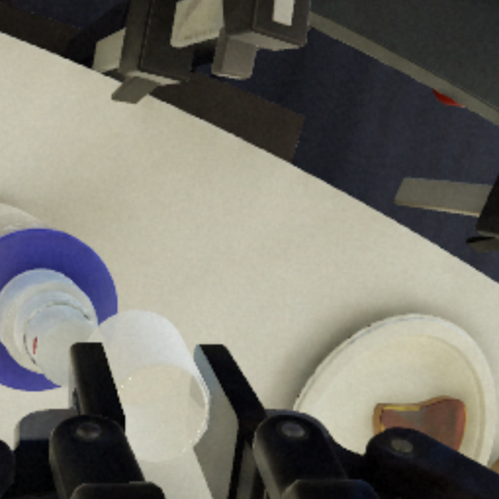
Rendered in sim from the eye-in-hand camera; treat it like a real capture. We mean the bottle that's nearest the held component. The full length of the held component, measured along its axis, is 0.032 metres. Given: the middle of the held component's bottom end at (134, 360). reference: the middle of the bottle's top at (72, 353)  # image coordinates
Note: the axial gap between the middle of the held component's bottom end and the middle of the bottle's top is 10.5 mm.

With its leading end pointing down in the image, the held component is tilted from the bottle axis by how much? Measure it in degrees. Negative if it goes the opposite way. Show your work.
Leading end at (134, 360)
30 mm back along its center line: (158, 411)
If it were straight, that would be at (175, 399)
The difference has a component of 11.5 px down in the image
At about 4.81 px/mm, that's 11.5 / 4.81 = 2.4 mm
Its tail end leans asin(2.4 / 30) = 5° that way, so its leading end points up in the image
Final answer: -5
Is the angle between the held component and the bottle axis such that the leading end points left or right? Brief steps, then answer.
Leading end at (134, 360)
30 mm back along its center line: (158, 411)
If it were straight, that would be at (175, 399)
The difference has a component of 15.4 px left
At about 4.75 px/mm, that's 15.4 / 4.75 = 3.2 mm
Its tail end leans asin(3.2 / 30) = 6° that way, so its leading end points right
Final answer: Right
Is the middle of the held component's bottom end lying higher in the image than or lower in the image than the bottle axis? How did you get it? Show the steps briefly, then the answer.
Leading end at (134, 360), bottle at (72, 353)
Gap along the axis ≈ 10.5 mm
Pushed straight on, it lands at (123, 349)
Its miss has a component of 3.3 px up in the image
Scale that way ≈ 3.97 px/mm
Offset = 3.3 / 3.97 = 0.8 mm
Final answer: Higher
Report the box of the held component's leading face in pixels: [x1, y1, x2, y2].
[83, 310, 185, 408]
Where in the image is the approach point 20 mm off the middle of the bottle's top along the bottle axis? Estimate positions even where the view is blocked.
(90, 376)
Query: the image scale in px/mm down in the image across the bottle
4.0
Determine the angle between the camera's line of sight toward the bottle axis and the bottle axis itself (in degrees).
19
